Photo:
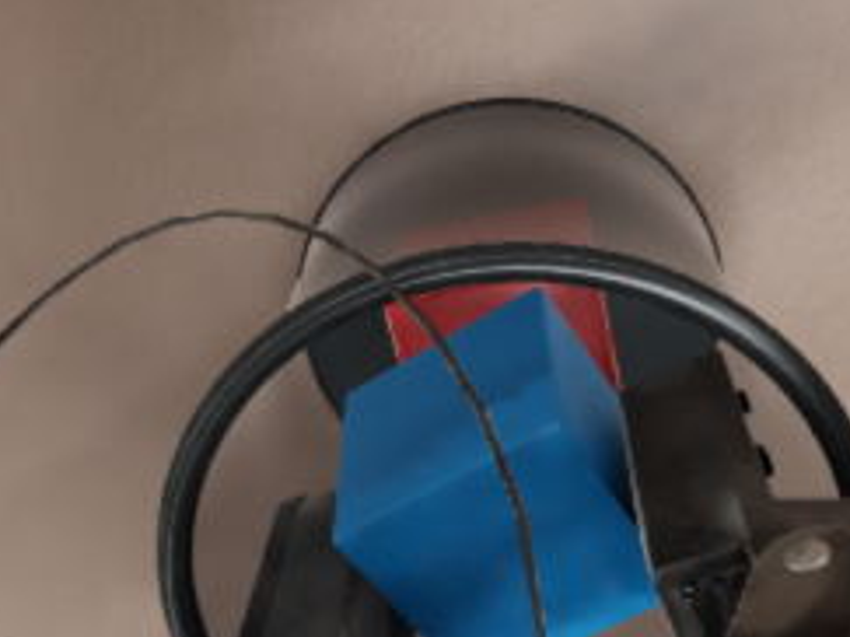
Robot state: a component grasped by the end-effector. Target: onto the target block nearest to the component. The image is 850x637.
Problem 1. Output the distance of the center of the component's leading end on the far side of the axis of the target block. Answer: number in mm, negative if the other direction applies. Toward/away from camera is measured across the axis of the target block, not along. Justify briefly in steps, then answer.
Leading end at [500, 418], target block at [510, 378]
Gap along the axis ≈ 15.1 mm
Pushed straight on, it lands at [501, 376]
Its miss has a component of 2.0 px toward the camera
Scale that way ≈ 5.51 px/mm
Offset = 2.0 / 5.51 = 0.4 mm
Final answer: -0.4
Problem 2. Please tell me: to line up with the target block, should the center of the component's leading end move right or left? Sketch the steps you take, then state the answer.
Leading end at [500, 418], target block at [510, 378]
Gap along the axis ≈ 15.1 mm
Pushed straight on, it lands at [501, 376]
Its miss has a component of 9.6 px left
Scale that way ≈ 6.06 px/mm
Offset = 9.6 / 6.06 = 1.6 mm
Final answer: Right
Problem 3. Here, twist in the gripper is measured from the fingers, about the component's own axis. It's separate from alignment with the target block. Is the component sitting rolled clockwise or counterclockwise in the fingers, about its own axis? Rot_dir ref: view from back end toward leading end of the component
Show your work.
Across its leading end, its midline runs from [407, 468] to [599, 365]
Square in the fingers, that would run from [397, 454] to [607, 380]
So it's rolled about 11° counterclockwise
Final answer: Counterclockwise
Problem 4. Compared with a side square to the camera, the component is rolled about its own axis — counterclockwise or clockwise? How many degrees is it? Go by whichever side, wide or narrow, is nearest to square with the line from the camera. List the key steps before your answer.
Across its leading end, its midline runs from [407, 468] to [599, 365]
Square to the camera, that would run from [388, 427] to [613, 409]
So it's rolled about 28° counterclockwise
Final answer: 28° counterclockwise
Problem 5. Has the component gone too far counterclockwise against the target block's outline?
Yes
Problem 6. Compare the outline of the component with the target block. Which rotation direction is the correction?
Clockwise
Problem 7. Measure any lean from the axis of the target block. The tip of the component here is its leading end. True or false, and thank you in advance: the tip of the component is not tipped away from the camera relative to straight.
True
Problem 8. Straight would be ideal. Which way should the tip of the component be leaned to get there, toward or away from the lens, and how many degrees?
Away from the lens, 8°
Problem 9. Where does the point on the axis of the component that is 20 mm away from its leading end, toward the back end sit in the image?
[507, 499]
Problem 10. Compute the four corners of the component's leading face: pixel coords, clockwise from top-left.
[342, 392], [539, 279], [653, 443], [467, 537]
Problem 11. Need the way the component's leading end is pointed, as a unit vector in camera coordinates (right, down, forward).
[-0.03, -0.61, 0.79]
